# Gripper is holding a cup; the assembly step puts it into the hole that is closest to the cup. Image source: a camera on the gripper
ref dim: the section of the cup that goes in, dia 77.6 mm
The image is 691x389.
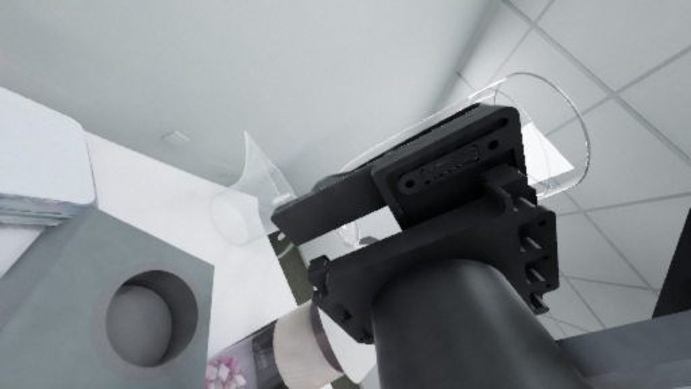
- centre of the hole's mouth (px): (160, 312)
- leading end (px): (340, 215)
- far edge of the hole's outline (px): (194, 294)
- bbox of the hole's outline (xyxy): [105, 270, 198, 367]
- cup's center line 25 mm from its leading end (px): (364, 205)
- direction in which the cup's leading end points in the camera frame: [-0.86, 0.40, 0.30]
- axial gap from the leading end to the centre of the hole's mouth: 177.4 mm
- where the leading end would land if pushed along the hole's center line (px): (160, 313)
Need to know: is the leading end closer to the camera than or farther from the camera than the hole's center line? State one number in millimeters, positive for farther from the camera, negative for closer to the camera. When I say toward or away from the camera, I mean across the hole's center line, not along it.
-0.5
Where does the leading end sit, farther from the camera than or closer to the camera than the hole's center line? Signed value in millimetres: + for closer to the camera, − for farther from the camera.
+0.5
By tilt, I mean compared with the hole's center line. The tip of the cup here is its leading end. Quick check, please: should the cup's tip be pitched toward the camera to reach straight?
Yes
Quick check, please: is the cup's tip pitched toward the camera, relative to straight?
No
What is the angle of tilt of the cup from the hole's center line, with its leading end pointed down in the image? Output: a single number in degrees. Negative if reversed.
-4.9
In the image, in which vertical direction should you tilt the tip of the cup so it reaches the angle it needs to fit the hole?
Down
